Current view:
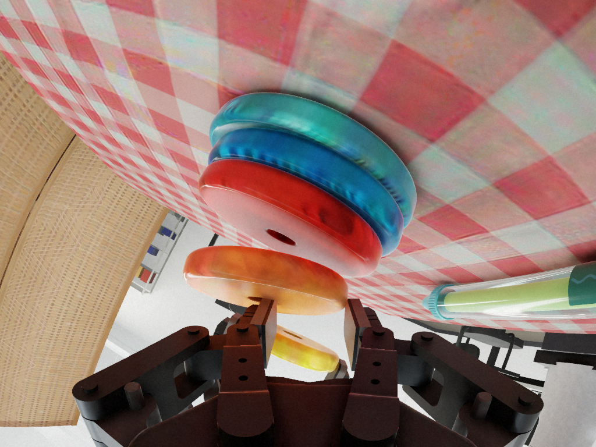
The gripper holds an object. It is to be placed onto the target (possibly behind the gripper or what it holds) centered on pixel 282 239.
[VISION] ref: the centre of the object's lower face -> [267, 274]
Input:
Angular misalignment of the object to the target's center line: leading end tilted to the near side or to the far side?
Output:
Far side
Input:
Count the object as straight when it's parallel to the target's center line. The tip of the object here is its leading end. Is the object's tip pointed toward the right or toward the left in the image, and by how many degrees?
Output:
Toward the left, 15°
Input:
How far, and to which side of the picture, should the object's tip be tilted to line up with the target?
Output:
15° to the right
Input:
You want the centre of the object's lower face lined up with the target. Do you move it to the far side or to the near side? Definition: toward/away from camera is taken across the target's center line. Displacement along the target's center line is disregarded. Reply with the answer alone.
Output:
Near side
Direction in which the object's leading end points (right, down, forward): [0.14, -0.89, 0.42]
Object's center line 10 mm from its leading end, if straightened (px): [259, 290]
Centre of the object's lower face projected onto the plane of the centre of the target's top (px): [281, 244]
